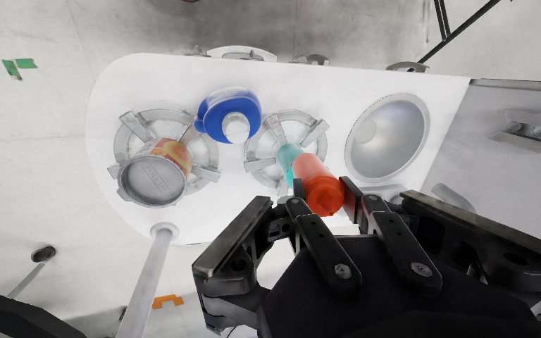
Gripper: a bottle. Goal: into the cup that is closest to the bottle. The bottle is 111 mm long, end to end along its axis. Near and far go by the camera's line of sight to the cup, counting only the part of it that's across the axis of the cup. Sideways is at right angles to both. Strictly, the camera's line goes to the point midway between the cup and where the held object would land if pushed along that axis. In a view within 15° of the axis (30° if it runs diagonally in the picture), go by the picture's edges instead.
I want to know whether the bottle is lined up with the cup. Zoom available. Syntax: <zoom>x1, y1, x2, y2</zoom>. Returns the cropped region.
<zoom>230, 80, 410, 260</zoom>
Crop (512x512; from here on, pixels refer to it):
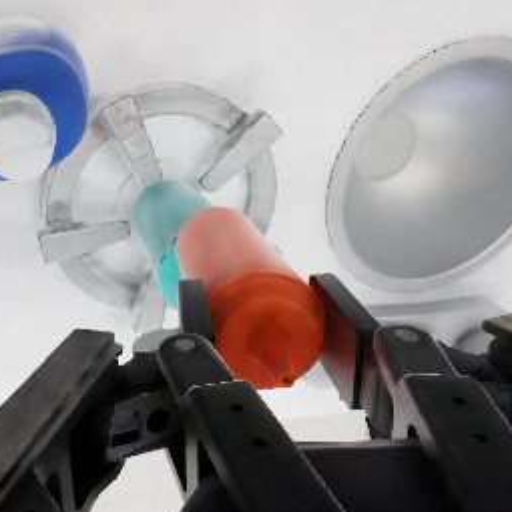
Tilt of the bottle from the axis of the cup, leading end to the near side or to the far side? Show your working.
If it were straight, the bottle would be seen about 35° from end-on
It's seen about 18° from end-on
Its tail end leans 35 - 18 = 17° to the near side, so its leading end points to the far side
Final answer: far side
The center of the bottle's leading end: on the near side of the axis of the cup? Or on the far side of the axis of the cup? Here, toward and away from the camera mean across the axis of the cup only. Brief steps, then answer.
Leading end at [217, 247], cup at [209, 270]
Gap along the axis ≈ 7.6 mm
Pushed straight in, it lands at [210, 239]
Its miss has a component of 23.9 px to the near side
Scale that way ≈ 1.9 px/mm
Offset = 23.9 / 1.9 = 12.6 mm
Final answer: near side
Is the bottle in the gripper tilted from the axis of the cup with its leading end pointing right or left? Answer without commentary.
right
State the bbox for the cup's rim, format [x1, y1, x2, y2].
[160, 223, 258, 313]
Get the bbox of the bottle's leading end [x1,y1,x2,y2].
[175, 206, 259, 286]
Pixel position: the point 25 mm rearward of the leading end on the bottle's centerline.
[227, 265]
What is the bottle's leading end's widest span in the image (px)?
84
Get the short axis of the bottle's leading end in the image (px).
79
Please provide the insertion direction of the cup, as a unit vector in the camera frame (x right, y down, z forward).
[-0.21, -0.45, 0.87]
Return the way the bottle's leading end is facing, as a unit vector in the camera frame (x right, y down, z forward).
[0.02, -0.28, 0.96]
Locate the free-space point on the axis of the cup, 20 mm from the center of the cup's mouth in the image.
[227, 293]
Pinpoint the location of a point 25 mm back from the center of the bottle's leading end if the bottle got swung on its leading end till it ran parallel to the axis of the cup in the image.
[241, 276]
